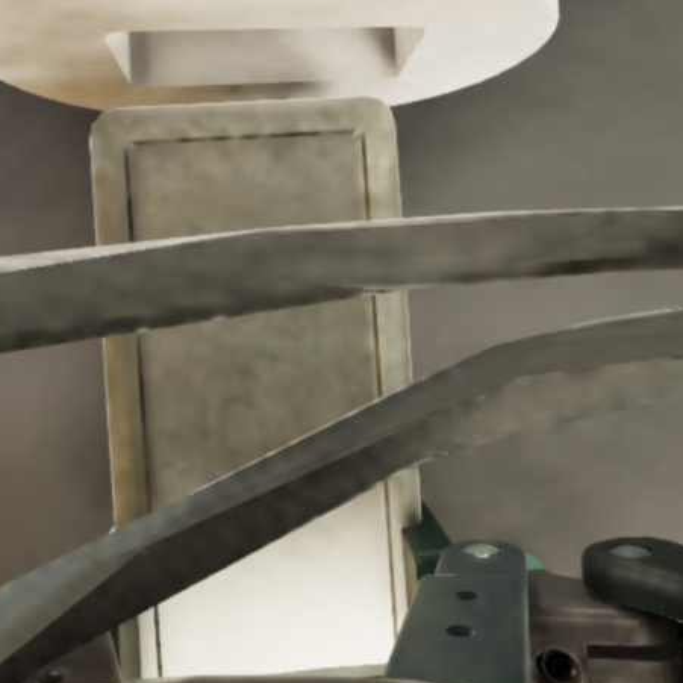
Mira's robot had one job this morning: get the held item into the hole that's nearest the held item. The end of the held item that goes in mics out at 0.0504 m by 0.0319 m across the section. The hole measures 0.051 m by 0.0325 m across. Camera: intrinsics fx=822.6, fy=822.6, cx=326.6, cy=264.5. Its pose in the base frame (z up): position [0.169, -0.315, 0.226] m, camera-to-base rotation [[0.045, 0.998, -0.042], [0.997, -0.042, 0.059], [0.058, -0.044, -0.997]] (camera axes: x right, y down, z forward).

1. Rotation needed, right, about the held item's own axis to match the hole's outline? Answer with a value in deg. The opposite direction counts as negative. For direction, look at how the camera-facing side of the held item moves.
0
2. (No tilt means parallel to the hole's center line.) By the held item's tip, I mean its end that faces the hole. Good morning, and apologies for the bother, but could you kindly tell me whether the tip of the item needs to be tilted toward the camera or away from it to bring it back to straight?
Away
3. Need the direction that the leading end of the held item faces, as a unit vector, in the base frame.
[-1.00, -0.03, 0.03]
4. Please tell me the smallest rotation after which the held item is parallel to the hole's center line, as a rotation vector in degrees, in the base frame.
[0, -2, -1]
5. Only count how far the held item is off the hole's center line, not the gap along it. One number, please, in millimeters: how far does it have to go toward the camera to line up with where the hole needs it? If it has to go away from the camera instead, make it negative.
+5.0 mm
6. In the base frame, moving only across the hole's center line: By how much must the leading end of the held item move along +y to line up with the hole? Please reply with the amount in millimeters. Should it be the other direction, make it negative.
+4.6
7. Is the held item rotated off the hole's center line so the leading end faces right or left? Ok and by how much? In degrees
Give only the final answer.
1° left
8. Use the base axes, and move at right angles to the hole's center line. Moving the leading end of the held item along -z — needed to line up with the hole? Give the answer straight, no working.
no
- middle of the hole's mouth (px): (267, 58)
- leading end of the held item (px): (244, 115)
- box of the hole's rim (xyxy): [100, 23, 431, 87]
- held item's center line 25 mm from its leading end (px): (254, 255)
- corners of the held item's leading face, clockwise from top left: (93, 105), (388, 89), (363, 124), (123, 138)
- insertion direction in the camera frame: [-0.06, -1.00, 0.04]
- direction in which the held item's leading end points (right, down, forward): [-0.07, -1.00, 0.01]
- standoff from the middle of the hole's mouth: 8.7 mm
